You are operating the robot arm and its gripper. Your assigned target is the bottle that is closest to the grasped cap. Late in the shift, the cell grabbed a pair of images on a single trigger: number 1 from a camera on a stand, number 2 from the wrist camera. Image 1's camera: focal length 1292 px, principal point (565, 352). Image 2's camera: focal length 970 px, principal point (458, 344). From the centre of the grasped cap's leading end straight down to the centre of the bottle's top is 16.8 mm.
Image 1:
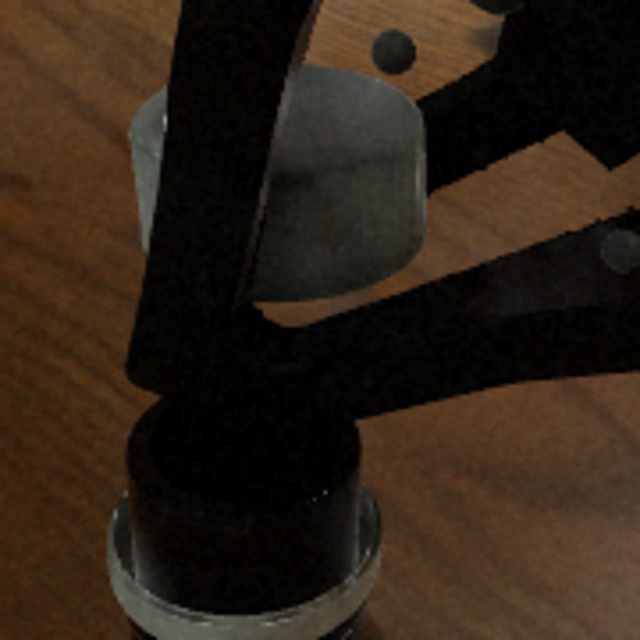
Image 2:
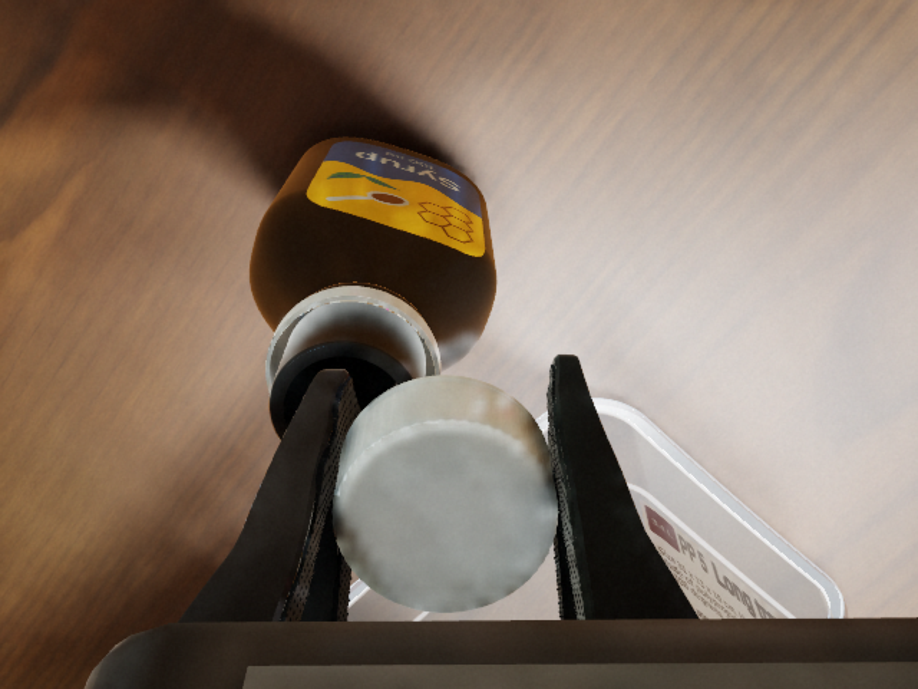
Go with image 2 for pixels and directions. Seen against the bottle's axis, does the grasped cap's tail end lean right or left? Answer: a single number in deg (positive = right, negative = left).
0
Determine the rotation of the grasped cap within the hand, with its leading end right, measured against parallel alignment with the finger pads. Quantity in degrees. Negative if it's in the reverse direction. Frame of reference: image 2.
-1
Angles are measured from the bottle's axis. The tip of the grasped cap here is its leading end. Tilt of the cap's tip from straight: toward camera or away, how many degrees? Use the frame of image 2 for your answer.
Away, 4°
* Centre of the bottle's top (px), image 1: (245, 439)
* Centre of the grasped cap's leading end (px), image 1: (287, 230)
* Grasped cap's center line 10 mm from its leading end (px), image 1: (281, 147)
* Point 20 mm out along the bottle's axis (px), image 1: (242, 281)
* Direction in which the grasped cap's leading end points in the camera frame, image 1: [-0.06, 0.83, 0.55]
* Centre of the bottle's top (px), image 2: (345, 412)
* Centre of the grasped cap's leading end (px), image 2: (445, 471)
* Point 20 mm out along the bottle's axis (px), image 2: (330, 480)
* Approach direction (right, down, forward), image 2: [0.00, -0.42, 0.91]
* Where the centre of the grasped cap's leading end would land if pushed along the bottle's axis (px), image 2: (446, 414)
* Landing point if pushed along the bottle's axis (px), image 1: (287, 354)
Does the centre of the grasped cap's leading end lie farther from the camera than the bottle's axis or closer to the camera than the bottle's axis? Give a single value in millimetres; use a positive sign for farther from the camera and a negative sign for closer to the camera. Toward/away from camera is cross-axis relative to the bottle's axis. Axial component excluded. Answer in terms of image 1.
15.5
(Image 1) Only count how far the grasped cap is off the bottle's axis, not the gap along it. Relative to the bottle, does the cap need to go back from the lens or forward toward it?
Forward toward the lens, 15.5 mm.
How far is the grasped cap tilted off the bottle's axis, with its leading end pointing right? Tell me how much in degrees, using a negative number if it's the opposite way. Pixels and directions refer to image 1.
4
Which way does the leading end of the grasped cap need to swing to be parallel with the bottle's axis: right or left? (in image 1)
Left
